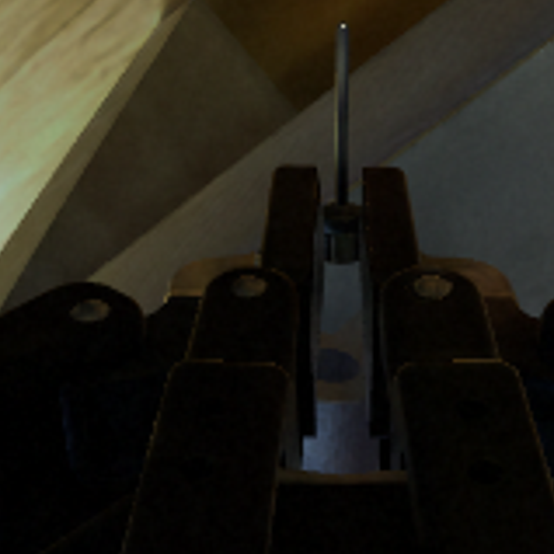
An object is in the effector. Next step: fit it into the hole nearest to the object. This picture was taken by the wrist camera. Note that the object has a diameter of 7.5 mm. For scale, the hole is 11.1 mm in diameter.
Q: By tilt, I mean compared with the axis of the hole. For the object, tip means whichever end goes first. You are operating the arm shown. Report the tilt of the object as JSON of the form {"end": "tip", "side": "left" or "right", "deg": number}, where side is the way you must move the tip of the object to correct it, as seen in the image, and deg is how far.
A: {"end": "tip", "side": "left", "deg": 7}
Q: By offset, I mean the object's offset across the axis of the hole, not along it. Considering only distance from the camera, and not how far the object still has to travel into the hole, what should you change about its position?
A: Move it farther from the camera
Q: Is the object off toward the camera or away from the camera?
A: toward the camera
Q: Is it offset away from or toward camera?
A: Toward
